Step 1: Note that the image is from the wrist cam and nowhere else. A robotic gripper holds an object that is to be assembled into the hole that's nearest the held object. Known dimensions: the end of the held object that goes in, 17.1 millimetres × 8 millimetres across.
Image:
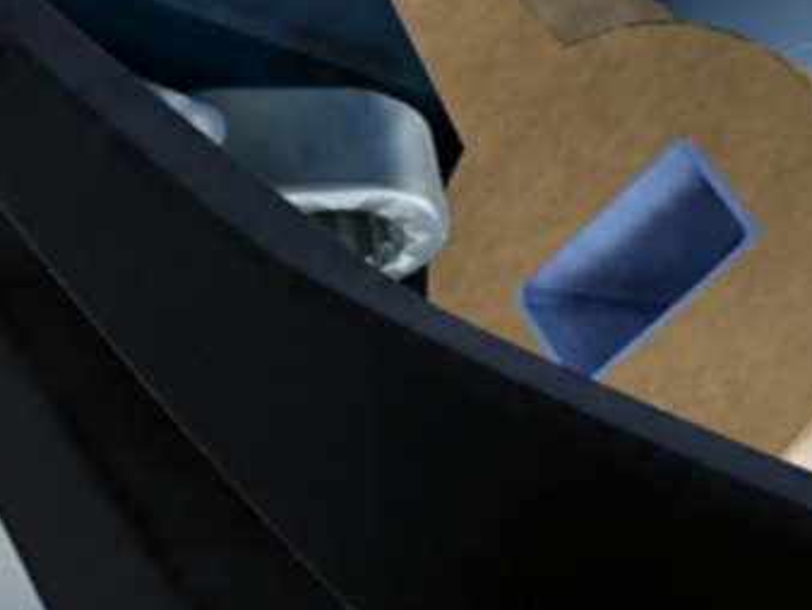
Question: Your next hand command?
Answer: Tilt the object's rear end 4 degrees toward the bottom of the picture and 8 degrees nearer to the camera, pivoting on its leading end. Turn it 14 degrees anticlockwise, as seen from its rear end. Move the object 4.6 mm nearer to the camera. Then guide it straight in.
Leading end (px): [404, 227]
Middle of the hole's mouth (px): [628, 266]
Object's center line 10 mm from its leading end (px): [297, 193]
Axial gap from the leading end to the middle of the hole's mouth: 24.1 mm
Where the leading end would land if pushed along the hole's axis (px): [582, 259]
